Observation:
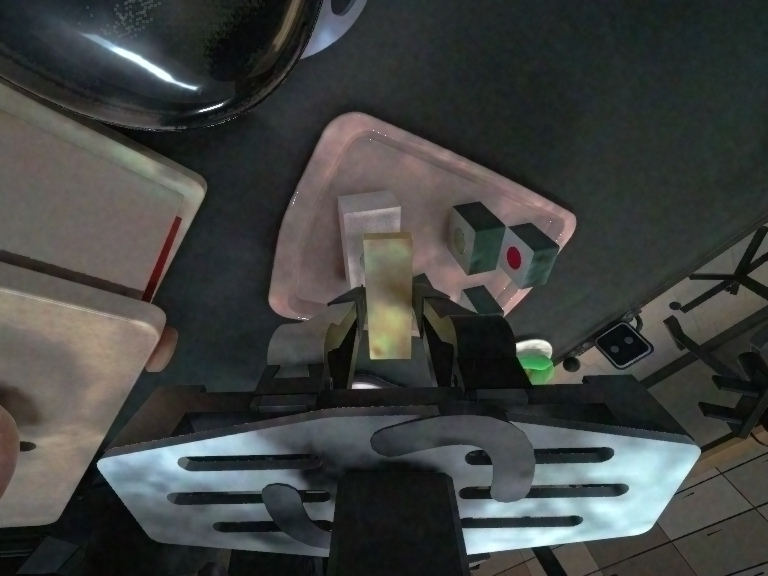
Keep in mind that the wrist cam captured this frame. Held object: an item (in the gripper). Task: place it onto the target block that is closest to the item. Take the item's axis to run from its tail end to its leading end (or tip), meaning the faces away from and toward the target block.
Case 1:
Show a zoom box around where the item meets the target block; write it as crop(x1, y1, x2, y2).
crop(280, 220, 460, 400)
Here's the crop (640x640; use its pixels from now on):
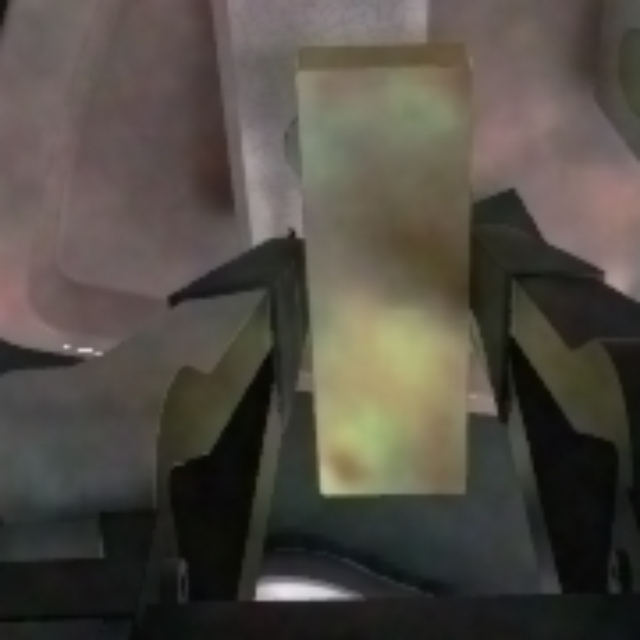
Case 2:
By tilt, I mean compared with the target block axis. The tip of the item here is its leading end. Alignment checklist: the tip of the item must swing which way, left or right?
left
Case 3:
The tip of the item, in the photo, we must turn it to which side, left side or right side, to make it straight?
left
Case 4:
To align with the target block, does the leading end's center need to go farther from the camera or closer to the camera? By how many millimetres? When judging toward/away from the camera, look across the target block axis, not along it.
0 mm
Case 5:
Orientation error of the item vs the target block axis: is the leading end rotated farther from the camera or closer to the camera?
Farther
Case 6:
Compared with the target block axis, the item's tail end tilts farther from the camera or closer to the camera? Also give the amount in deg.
17.1° closer
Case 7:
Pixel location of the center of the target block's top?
[335, 142]
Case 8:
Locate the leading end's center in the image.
[388, 271]
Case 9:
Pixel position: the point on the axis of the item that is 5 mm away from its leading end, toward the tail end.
[388, 287]
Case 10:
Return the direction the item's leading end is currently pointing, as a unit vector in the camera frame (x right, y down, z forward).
[0.01, -0.48, 0.88]
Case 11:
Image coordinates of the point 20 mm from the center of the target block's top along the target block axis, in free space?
[363, 210]
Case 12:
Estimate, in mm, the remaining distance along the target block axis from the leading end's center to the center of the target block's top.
36 mm
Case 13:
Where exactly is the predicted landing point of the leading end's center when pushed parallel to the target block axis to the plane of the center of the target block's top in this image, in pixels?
[334, 141]
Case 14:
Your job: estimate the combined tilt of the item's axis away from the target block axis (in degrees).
20.0
